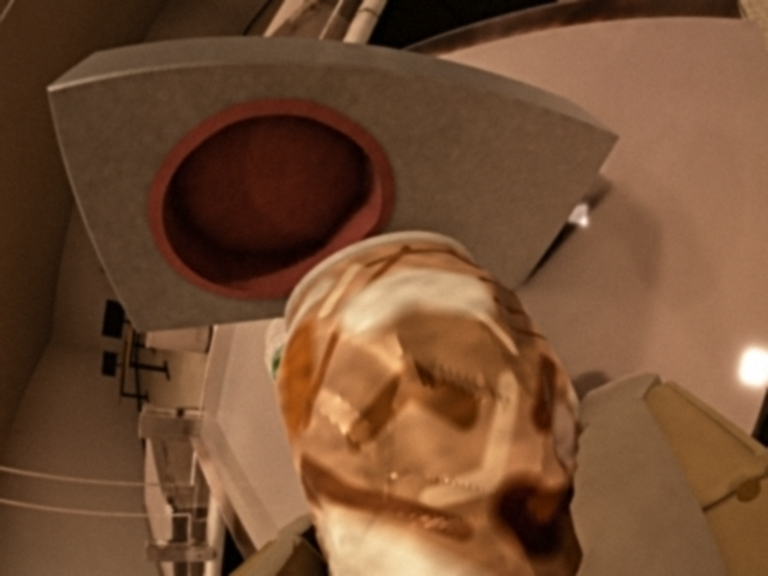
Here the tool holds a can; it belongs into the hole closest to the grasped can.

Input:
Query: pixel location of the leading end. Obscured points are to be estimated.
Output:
[383, 305]

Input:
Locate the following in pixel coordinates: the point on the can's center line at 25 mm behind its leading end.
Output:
[414, 386]

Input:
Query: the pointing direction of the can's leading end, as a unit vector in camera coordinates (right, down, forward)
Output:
[-0.29, -0.75, 0.59]

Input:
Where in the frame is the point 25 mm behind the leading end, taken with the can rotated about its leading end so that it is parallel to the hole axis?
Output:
[415, 386]

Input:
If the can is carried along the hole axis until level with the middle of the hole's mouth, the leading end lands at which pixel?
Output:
[357, 237]

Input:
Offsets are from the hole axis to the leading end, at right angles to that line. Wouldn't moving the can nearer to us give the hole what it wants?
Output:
Yes

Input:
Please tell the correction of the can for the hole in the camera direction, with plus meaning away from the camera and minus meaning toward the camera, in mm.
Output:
-16.7 mm

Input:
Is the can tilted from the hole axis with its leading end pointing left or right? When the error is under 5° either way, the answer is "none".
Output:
none

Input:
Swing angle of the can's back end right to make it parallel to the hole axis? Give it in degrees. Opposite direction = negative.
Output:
1

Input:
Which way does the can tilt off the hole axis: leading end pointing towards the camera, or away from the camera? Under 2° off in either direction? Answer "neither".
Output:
neither
